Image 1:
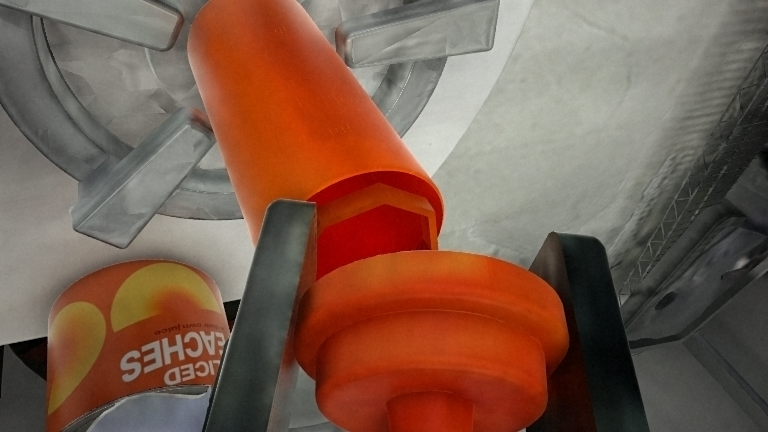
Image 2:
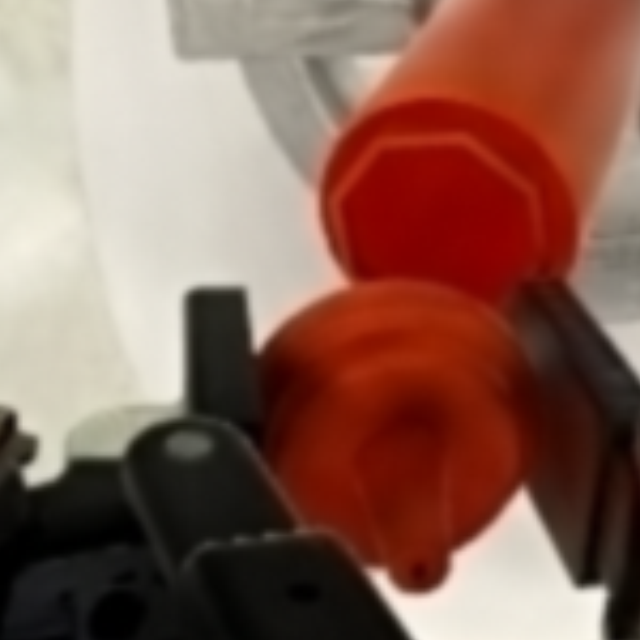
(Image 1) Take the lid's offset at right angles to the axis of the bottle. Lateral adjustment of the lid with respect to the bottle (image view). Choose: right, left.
Left
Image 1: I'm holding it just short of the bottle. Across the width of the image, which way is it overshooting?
To the right.
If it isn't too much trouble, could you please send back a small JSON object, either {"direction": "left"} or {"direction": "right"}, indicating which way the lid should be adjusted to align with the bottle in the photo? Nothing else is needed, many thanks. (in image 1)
{"direction": "left"}
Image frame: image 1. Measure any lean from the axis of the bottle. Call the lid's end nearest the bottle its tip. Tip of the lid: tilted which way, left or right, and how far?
26° to the right
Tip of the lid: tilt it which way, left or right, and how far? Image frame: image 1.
26° to the left
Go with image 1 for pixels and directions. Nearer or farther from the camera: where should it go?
farther
